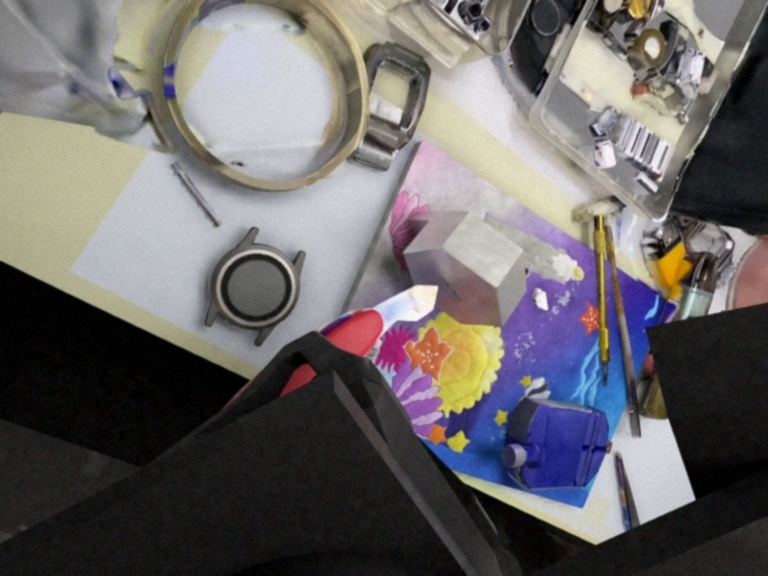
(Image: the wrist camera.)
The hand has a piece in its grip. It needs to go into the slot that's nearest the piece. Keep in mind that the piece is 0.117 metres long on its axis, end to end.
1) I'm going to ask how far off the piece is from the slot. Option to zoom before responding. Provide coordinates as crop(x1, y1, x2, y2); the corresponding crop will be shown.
crop(310, 250, 470, 410)
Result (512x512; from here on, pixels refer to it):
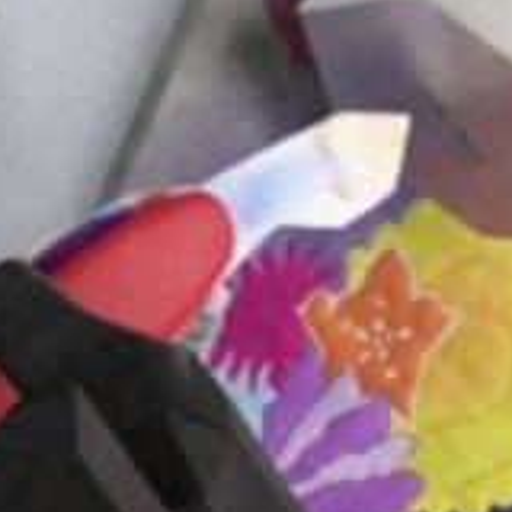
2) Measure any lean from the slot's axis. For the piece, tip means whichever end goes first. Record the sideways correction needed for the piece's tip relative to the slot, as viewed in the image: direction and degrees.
Left, 13°
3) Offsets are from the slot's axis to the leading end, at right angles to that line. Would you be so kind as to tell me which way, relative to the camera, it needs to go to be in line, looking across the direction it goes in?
Away from the camera
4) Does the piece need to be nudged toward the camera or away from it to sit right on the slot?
Away from it
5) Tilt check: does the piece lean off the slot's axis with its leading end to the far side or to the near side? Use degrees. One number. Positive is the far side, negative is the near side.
2
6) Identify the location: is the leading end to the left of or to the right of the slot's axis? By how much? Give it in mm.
5.6 mm left
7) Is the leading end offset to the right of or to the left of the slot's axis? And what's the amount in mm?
5.6 mm left
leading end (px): (409, 116)
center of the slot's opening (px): (453, 126)
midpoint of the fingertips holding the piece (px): (38, 362)
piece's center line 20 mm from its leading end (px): (301, 199)
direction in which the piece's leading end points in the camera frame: [0.74, -0.54, 0.39]
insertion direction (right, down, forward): [0.59, -0.71, 0.39]
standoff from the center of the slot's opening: 4.0 mm
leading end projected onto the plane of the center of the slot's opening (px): (425, 95)
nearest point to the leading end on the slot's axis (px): (437, 147)
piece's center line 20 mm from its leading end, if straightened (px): (325, 225)
